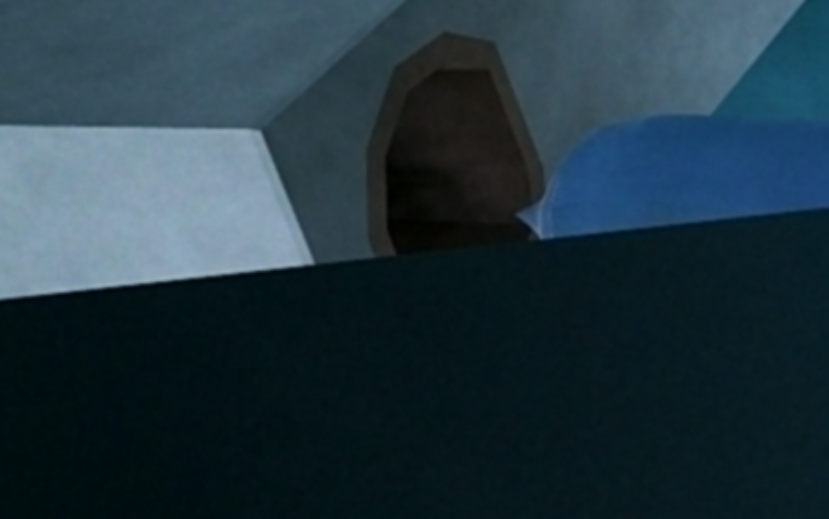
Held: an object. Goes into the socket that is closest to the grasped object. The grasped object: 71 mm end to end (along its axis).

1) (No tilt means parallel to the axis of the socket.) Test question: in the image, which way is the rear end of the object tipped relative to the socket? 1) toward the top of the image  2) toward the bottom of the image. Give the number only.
2
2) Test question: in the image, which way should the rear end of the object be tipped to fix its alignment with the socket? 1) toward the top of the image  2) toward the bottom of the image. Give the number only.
1
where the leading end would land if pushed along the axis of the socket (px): (426, 211)
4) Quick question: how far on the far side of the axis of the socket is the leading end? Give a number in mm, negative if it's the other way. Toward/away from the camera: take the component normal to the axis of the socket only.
-4
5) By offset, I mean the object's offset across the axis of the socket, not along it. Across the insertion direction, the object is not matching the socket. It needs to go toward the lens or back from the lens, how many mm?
Back from the lens, 4 mm.
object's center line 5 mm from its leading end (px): (574, 220)
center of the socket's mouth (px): (463, 187)
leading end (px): (515, 214)
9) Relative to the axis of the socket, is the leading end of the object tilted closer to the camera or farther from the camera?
farther
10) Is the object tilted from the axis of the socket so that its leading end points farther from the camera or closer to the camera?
farther
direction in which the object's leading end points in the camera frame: [-0.86, -0.07, 0.51]
